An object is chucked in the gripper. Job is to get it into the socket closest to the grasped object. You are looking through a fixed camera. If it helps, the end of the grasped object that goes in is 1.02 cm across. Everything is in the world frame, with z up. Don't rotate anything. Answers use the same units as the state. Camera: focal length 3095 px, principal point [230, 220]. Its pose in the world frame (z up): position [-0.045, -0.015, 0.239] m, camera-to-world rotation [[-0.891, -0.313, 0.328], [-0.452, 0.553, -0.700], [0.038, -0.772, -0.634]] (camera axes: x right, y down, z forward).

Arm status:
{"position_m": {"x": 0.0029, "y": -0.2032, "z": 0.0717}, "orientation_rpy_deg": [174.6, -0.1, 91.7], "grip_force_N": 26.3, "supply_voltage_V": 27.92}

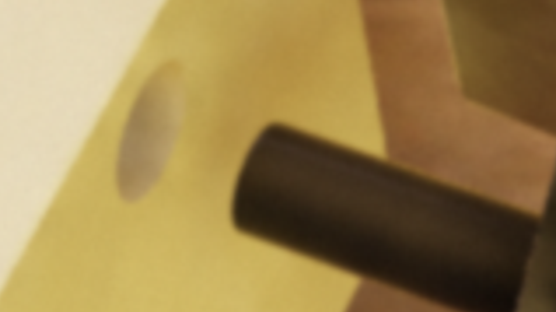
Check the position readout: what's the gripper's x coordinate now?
0.0029 m

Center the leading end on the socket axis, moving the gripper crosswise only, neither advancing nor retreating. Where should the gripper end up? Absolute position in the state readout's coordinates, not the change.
{"x": 0.0029, "y": -0.1992, "z": 0.0761}
